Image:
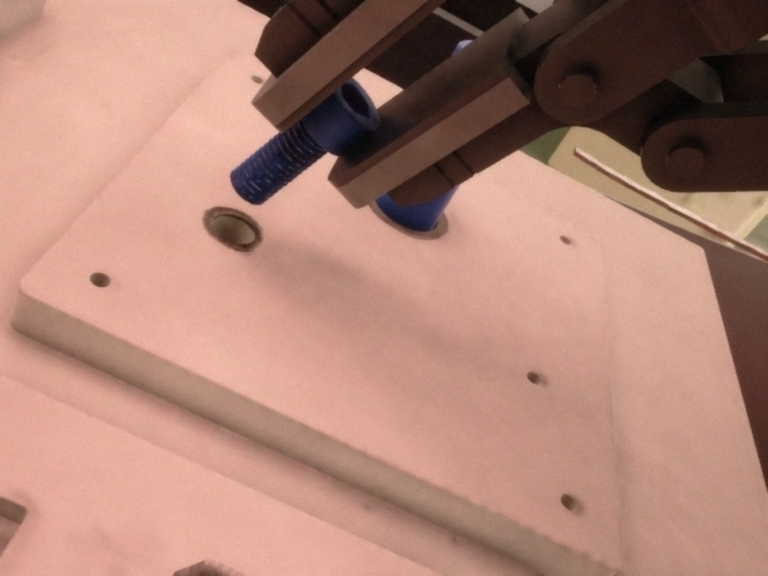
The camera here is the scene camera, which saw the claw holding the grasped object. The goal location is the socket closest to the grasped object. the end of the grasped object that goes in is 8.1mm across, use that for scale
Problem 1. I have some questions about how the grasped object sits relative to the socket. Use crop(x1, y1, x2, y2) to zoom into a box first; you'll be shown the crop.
crop(110, 20, 430, 340)
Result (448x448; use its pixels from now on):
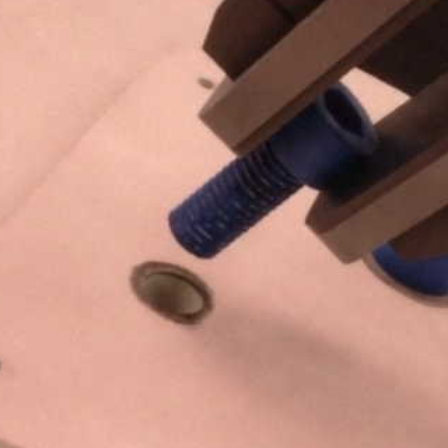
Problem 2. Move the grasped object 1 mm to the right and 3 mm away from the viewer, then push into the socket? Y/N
No. Tilt the grasped object's rear end 23° to the left, pivoting on its leading end. Then make that move, and slide it straight in.
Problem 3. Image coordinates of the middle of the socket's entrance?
(173, 292)
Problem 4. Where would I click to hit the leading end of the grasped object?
(190, 235)
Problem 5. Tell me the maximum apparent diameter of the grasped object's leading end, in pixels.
63
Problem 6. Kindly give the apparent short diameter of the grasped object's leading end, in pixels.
33
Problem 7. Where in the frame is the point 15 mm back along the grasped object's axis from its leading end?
(269, 172)
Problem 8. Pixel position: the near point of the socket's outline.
(166, 309)
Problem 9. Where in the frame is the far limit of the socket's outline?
(181, 275)
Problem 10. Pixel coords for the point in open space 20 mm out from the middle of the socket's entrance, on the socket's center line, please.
(223, 178)
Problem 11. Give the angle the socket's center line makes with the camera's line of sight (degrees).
54
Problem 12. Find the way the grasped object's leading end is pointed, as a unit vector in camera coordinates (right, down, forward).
[-0.74, 0.48, 0.48]
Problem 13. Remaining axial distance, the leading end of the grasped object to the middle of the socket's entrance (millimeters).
12 mm
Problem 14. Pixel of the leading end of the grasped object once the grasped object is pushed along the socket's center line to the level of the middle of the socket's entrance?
(162, 299)
